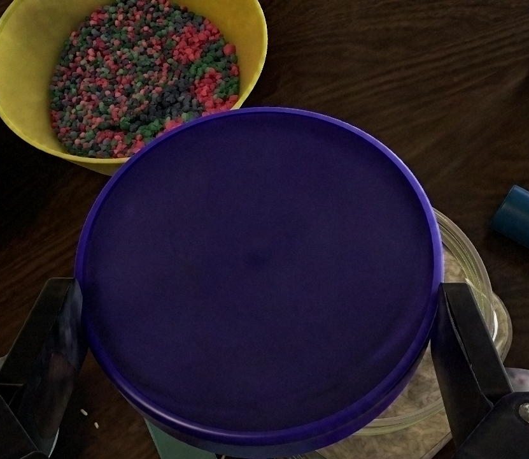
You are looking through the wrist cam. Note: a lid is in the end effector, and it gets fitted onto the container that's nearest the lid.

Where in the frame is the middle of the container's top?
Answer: (367, 295)
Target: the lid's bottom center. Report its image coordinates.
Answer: (261, 276)
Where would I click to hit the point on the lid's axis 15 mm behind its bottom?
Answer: (257, 252)
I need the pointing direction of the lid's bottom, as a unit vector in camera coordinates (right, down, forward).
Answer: [0.07, 0.47, 0.88]
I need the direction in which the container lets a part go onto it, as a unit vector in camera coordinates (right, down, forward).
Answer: [0.05, 0.45, 0.89]
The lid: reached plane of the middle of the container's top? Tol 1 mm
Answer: no
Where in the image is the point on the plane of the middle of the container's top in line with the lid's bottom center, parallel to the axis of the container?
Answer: (268, 336)
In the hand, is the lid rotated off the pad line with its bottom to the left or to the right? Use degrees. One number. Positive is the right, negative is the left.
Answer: 2
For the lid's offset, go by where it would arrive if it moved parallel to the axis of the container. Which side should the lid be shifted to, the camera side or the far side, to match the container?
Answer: The far side, 18.9 mm.
